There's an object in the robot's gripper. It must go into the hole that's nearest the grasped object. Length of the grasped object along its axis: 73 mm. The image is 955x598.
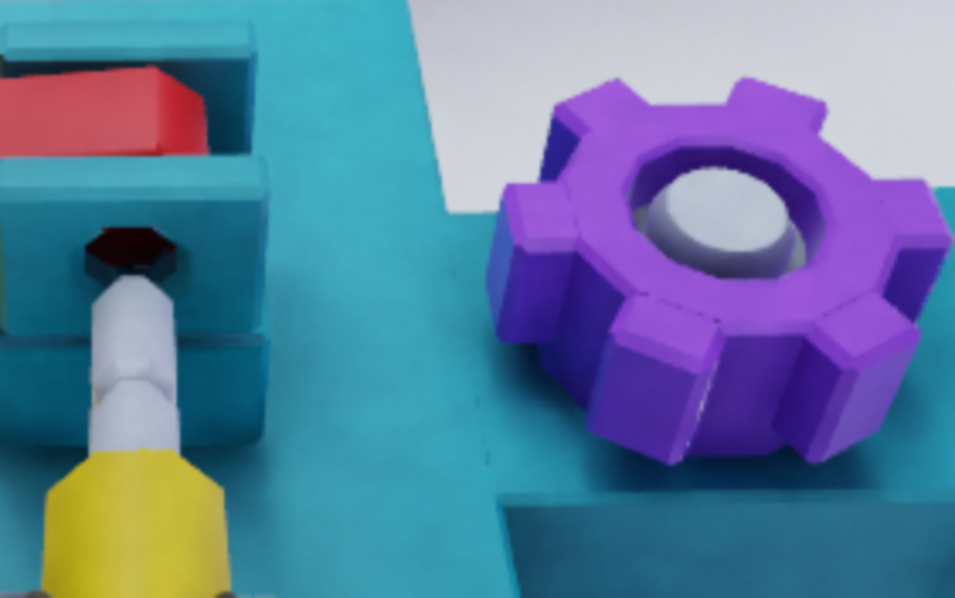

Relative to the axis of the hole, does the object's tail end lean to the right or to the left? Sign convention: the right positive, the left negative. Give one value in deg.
0
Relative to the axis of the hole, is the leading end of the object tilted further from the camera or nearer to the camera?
Further
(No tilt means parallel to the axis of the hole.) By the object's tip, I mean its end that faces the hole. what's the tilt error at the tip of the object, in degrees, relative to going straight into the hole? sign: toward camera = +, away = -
-14°
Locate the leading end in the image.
x=132, y=294
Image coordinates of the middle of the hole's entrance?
x=131, y=268
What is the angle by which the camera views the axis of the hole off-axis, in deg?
47 degrees
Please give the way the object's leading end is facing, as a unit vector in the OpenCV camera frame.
[0.01, -0.52, 0.85]
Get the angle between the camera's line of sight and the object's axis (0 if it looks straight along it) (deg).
34 degrees
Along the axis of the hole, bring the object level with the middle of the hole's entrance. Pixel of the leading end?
x=132, y=269
